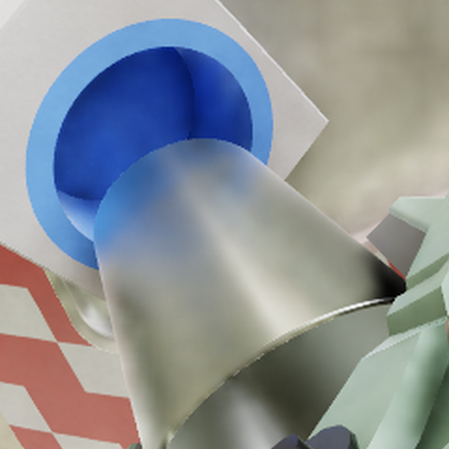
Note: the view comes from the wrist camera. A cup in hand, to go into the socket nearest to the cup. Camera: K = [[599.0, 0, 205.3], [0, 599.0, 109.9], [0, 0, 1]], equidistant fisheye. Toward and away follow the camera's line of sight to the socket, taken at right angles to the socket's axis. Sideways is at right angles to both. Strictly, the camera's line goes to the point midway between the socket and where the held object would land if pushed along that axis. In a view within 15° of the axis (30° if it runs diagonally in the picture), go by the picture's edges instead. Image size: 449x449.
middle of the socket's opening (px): (160, 155)
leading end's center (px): (185, 222)
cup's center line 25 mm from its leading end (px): (219, 276)
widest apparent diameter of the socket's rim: 219 px
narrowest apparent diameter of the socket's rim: 184 px
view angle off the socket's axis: 34°
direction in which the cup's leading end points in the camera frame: [-0.37, -0.41, 0.83]
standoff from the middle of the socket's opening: 9.0 mm
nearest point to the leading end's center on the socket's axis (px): (174, 167)
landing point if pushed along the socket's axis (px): (171, 208)
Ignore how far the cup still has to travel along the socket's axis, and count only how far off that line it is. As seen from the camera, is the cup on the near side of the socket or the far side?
far
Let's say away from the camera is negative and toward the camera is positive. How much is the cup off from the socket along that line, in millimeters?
-15.8 mm
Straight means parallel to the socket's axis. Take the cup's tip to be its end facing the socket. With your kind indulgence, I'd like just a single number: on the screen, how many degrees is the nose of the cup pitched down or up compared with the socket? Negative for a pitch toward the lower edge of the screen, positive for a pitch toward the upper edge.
+10°
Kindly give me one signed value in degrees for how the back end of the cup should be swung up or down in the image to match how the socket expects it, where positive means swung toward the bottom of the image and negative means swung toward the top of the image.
-10°
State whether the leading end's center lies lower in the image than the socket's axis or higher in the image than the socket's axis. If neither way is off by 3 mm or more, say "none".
lower
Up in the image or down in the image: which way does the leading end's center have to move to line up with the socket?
up
